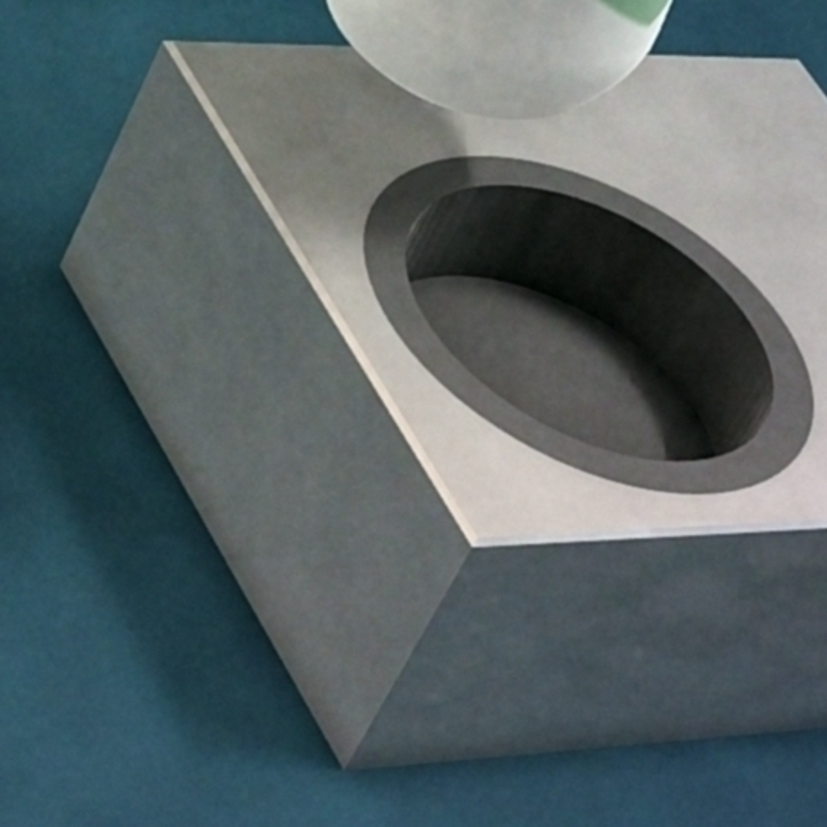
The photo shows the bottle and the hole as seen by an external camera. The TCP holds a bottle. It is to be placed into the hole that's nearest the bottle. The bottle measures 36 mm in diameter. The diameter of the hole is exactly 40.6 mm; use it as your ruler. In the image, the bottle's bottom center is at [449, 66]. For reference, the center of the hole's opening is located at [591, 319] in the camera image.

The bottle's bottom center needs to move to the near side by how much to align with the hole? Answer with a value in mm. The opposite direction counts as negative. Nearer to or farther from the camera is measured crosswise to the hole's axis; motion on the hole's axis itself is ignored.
+12.6

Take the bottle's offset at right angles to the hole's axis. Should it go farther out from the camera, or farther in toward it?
Farther in toward the camera, 12.6 mm.

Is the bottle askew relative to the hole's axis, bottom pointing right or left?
Right

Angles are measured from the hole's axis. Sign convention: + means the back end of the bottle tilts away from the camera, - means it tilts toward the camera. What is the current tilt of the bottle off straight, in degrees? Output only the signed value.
+3

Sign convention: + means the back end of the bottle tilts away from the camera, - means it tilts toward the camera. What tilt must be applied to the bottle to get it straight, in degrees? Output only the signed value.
-3

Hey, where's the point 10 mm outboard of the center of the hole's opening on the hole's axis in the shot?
[633, 245]

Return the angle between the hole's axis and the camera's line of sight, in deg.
57

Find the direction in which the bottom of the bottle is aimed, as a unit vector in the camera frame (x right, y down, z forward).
[-0.31, 0.76, 0.57]

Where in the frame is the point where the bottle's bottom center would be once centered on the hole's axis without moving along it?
[635, 242]

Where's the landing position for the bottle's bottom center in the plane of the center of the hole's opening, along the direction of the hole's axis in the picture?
[409, 144]
